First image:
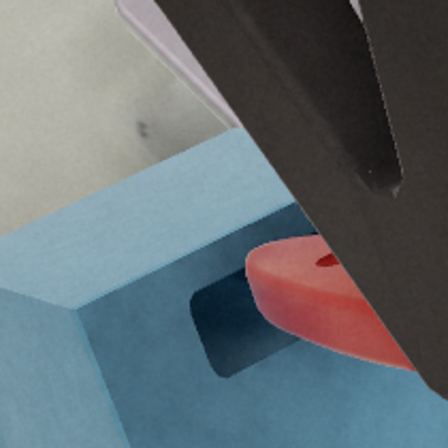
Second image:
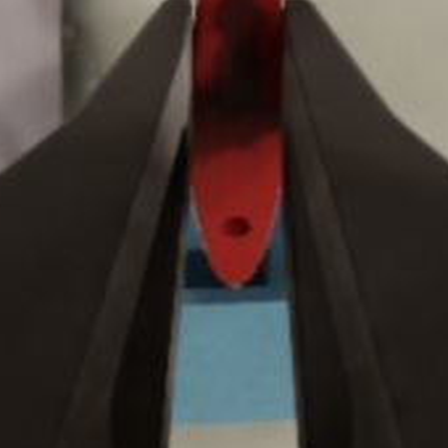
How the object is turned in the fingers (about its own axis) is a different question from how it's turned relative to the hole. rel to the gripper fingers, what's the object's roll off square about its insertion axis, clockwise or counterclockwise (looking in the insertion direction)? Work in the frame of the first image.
counterclockwise

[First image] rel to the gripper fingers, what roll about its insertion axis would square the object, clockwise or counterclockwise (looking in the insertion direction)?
clockwise

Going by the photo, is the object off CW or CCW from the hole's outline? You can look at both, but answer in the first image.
It's off 1.8° CW.

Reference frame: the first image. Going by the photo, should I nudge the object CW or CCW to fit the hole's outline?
Nudge it 1.8° CCW.

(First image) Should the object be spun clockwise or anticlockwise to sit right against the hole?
anticlockwise

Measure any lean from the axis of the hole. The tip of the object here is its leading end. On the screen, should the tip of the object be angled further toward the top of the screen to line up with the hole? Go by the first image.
Yes

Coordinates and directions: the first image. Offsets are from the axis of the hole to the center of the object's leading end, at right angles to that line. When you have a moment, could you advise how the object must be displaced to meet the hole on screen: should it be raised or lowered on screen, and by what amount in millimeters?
Lowered, 2 mm

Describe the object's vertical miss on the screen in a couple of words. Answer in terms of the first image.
Too far up

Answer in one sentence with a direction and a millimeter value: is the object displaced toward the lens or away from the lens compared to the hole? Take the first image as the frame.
It is displaced 3 mm toward the lens.

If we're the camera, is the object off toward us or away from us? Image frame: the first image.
toward us

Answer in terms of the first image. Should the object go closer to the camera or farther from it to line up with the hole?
Farther
